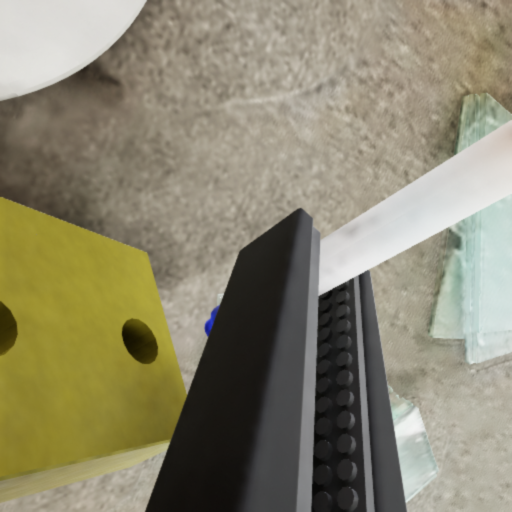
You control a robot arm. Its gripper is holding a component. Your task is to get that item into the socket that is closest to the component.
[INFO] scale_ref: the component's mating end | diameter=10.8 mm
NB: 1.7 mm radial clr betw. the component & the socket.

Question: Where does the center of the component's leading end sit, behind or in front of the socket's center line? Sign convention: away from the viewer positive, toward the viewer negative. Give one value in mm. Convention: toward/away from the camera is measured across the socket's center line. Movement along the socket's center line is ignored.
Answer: 4.9
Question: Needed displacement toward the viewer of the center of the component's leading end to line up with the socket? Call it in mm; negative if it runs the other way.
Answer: 4.9
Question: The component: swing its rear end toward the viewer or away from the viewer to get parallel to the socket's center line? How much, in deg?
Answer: Away, 18 degrees
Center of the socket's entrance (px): (140, 340)
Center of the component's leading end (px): (213, 330)
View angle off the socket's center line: 54 degrees
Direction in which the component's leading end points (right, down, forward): [-0.68, 0.47, 0.56]
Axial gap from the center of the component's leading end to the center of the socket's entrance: 19.6 mm
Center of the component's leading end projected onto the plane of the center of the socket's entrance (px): (161, 358)
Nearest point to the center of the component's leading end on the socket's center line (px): (193, 310)
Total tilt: 18 degrees
